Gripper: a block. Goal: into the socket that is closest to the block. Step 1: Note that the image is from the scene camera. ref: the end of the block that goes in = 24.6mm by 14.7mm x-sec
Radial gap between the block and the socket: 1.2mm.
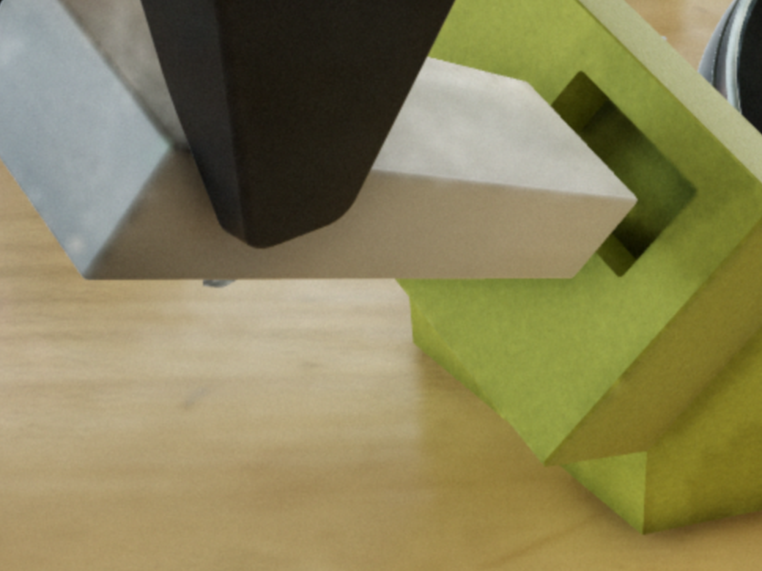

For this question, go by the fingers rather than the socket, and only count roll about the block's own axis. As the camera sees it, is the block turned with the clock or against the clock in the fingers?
with
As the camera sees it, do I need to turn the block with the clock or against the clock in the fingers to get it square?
against
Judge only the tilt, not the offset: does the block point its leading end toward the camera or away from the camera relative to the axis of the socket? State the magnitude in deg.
0.1 deg toward
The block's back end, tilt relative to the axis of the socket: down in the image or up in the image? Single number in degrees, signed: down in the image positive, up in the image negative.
3.5
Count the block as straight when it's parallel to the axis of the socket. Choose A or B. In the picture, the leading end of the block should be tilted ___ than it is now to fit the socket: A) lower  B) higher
A
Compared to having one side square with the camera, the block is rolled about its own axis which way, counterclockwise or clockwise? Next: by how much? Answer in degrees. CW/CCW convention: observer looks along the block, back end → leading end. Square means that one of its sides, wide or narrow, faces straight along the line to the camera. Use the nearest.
35.7 deg clockwise
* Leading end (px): (550, 179)
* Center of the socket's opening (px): (600, 172)
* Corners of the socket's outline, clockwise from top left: (580, 68), (698, 190), (620, 280), (509, 155)
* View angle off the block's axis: 32.9 deg
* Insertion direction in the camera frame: [0.43, 0.08, 0.90]
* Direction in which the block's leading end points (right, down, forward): [0.45, 0.02, 0.89]
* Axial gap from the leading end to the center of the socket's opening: 12.2 mm
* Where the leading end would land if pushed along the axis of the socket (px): (594, 189)
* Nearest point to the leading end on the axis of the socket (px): (555, 160)
